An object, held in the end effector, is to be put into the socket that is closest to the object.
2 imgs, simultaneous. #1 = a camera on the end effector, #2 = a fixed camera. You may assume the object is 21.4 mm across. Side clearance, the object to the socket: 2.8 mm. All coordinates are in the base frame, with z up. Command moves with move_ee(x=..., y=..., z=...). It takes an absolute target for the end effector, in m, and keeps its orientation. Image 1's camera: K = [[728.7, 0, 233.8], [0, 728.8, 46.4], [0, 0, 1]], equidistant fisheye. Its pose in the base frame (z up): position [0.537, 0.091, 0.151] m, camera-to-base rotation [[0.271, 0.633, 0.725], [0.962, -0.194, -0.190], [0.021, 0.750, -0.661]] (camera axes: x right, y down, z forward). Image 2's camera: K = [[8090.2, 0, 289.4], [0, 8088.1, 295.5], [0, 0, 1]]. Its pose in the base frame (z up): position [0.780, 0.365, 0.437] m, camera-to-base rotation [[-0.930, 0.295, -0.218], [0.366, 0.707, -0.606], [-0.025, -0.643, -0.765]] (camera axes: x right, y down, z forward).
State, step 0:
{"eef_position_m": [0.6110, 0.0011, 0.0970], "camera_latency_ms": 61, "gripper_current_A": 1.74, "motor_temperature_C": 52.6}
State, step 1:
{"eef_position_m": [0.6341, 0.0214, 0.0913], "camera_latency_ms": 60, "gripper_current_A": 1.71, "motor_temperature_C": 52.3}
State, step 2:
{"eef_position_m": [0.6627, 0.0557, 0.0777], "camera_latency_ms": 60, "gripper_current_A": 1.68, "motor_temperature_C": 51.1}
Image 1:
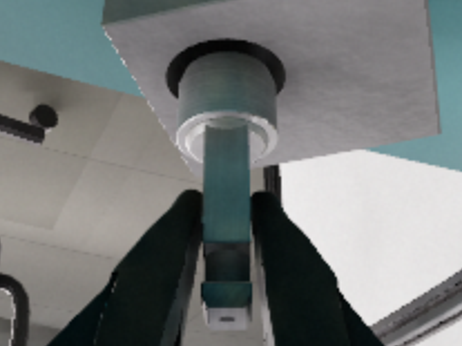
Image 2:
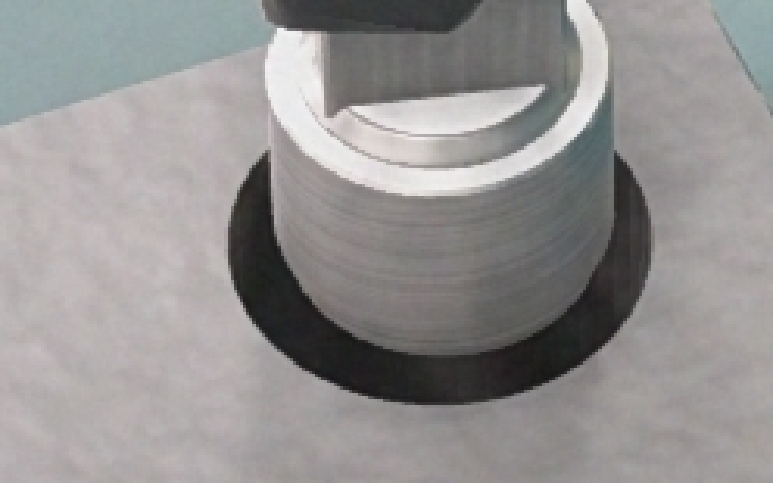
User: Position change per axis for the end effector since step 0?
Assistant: [0.0517, 0.0546, -0.0193]

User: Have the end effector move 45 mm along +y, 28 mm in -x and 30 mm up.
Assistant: move_ee(x=0.6347, y=0.1007, z=0.1077)

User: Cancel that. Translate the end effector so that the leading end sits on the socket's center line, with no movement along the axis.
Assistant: move_ee(x=0.6629, y=0.0553, z=0.0777)
